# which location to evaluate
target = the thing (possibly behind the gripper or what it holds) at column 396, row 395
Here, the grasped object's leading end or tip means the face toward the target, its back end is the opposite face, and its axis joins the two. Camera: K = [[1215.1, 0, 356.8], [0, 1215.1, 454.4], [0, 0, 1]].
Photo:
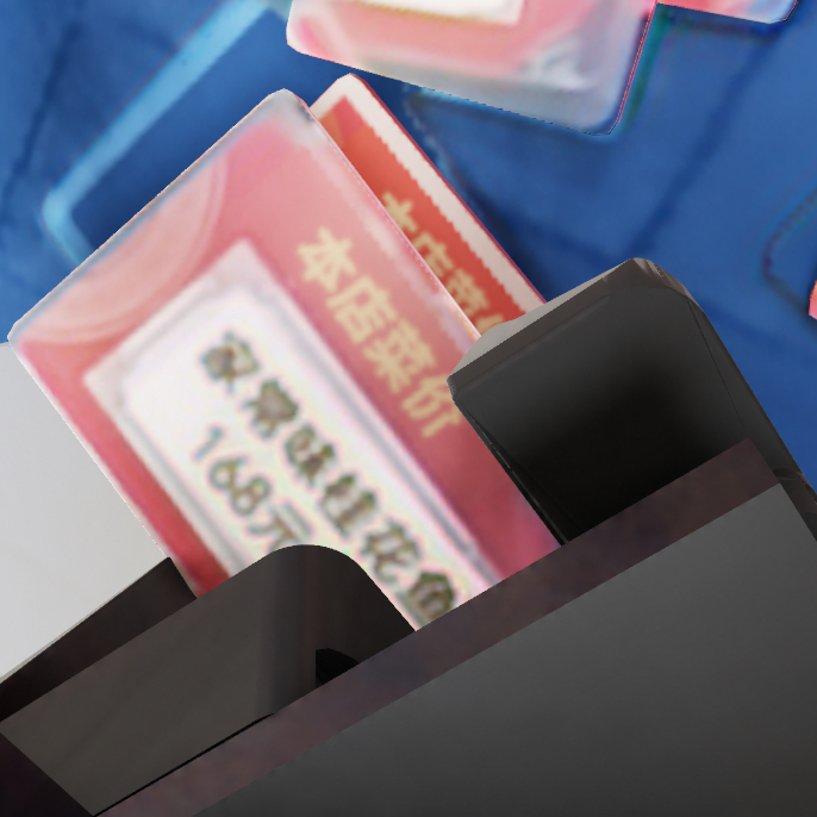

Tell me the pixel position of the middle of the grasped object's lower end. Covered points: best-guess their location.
(329,461)
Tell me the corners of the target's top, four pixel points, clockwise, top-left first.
(348,63), (712,506), (439,694), (118,298)
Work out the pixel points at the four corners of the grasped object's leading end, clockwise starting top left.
(11,334), (291,83), (683,601), (364,809)
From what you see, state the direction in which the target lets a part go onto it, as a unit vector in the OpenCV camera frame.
[0.33, -0.24, 0.91]
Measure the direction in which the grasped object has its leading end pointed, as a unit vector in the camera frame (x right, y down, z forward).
[0.24, -0.15, 0.96]
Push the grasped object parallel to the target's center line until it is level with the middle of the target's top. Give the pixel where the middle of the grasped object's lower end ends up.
(392,417)
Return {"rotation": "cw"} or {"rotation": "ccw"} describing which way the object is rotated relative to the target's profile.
{"rotation": "cw"}
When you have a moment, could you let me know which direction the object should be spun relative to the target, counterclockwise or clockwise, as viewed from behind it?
Counterclockwise
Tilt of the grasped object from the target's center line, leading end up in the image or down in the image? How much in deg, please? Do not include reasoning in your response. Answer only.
down, 6°
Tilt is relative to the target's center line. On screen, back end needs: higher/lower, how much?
Lower, 6°
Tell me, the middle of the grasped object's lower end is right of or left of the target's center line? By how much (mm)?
left, 1 mm
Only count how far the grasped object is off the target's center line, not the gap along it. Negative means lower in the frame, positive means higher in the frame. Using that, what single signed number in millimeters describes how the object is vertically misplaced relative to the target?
-4 mm
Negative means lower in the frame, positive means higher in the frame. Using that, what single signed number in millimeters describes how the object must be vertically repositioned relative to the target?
+4 mm
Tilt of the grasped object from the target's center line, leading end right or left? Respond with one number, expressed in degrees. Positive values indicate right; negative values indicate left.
-5
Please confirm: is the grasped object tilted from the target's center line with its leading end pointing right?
no
